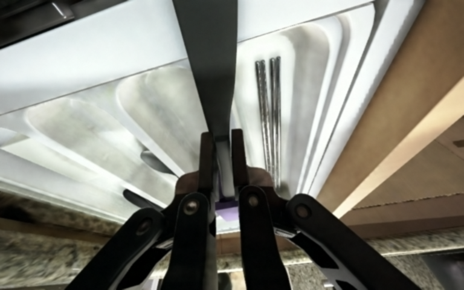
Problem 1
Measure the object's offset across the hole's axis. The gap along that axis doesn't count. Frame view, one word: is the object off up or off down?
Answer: up
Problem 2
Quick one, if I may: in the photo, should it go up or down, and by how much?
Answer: Down, 3 mm
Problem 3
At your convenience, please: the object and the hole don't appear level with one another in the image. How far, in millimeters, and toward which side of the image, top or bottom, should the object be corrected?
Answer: Toward the bottom, 3 mm
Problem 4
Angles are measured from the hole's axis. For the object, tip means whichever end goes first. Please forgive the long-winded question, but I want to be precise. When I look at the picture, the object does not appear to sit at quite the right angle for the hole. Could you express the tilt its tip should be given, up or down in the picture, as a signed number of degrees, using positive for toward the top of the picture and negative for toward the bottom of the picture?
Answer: -3°
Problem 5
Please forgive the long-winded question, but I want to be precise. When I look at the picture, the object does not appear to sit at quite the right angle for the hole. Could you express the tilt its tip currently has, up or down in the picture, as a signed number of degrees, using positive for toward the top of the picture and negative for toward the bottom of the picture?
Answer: +3°
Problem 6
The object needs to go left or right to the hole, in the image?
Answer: Left
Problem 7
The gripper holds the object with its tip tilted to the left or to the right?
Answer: The tip is tilted to the left.
